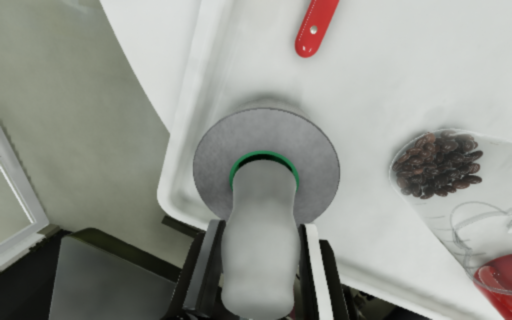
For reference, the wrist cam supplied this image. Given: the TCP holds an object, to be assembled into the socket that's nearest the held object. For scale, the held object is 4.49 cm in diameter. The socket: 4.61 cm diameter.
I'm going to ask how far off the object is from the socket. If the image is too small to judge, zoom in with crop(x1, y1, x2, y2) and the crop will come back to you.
crop(160, 90, 390, 320)
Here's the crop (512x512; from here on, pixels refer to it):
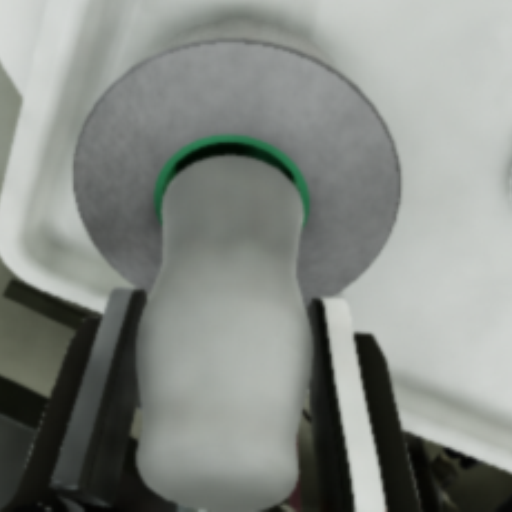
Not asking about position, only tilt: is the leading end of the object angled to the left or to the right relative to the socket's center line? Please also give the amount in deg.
Left, 1°
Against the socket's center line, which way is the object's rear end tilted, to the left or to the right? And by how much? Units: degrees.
Right, 1°
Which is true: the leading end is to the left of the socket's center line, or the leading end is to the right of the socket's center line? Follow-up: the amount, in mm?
Right, 1 mm
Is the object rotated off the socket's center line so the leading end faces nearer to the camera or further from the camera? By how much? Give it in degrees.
Nearer, 6°
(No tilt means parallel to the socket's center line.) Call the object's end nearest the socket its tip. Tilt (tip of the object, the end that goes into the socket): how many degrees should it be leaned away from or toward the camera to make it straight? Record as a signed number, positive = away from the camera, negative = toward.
6°
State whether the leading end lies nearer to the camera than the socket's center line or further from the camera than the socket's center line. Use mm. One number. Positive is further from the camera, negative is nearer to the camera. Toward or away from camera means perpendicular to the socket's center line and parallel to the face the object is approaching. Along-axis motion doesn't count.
0
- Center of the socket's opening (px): (230, 206)
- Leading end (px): (231, 214)
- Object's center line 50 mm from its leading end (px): (222, 370)
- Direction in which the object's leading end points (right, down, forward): [0.08, -0.53, 0.85]
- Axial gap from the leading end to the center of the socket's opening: 4 mm
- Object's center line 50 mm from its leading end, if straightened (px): (219, 355)
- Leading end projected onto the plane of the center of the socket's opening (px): (232, 207)
